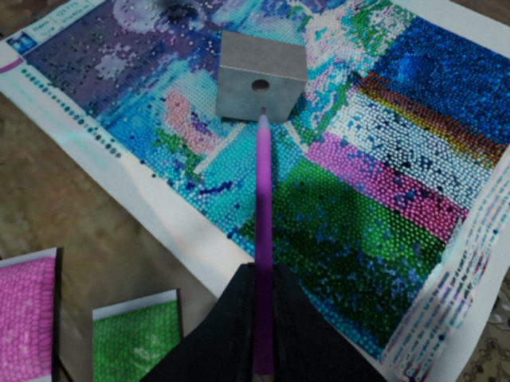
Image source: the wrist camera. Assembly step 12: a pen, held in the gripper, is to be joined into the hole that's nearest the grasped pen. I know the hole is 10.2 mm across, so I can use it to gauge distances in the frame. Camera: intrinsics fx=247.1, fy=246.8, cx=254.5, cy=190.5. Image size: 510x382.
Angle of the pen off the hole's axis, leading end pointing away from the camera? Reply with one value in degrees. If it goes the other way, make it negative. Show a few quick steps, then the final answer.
Leading end at (263, 108)
50 mm back along its center line: (263, 192)
If it were straight, that would be at (263, 196)
The difference has a component of 3.6 px toward the camera
At about 0.7 px/mm, that's 3.6 / 0.7 = 5.1 mm
Its tail end leans asin(5.1 / 50) = 6° that way, so its leading end points away from the camera
Answer: 6

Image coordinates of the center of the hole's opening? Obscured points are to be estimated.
(260, 86)

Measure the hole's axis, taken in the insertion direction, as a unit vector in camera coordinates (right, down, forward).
[0.01, -0.94, 0.33]

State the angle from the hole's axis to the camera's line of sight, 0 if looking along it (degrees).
47°

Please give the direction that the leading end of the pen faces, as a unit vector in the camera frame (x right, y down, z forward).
[0.02, -0.90, 0.43]

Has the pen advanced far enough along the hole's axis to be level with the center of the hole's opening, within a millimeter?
No

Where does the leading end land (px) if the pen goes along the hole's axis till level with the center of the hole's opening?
(263, 86)
